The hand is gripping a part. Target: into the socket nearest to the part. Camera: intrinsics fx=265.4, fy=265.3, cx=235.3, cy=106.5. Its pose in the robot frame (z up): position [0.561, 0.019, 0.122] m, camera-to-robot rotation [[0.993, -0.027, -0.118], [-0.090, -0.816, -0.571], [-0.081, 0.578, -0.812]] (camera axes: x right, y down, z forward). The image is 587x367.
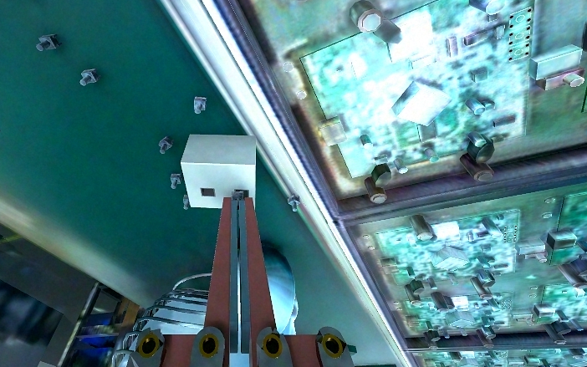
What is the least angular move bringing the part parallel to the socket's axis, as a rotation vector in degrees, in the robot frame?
[10, -4, 0]
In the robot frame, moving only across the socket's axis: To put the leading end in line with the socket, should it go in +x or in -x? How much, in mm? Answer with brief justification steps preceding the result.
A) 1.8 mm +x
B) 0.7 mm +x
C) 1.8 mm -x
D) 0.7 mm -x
Move right ≈ 2.1 mm, along [0.99, -0.13, 0.00]
Move away from the camera ≈ 2.4 mm, along [-0.13, -0.99, 0.00]
x: 2.1 × 0.99 + 2.4 × -0.13 = 1.8 mm
Final answer: A
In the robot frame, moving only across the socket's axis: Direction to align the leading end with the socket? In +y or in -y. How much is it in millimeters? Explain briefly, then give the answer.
Move right ≈ 2.1 mm, along [0.99, -0.13, 0.00]
Move away from the camera ≈ 2.4 mm, along [-0.13, -0.99, 0.00]
y: 2.1 × -0.13 + 2.4 × -0.99 = -2.6 mm
Final answer: -y, 2.6 mm
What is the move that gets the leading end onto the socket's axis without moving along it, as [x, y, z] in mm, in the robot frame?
[1.7, -2.7, 0.0]
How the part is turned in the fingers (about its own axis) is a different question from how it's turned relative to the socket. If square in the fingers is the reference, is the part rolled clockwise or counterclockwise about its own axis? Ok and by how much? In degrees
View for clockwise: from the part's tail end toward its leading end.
Unclear from this view: probably between 3° counterclockwise and 37° counterclockwise. I'd look again from closer, or from another side.
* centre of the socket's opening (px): (241, 193)
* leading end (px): (238, 193)
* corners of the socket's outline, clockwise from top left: (235, 189), (247, 190), (248, 197), (235, 197)
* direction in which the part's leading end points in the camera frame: [0.02, -0.42, 0.91]
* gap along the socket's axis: 1.9 mm
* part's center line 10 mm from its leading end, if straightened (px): (236, 208)
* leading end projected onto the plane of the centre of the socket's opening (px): (238, 190)
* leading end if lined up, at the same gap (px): (241, 196)
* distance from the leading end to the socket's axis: 3.2 mm
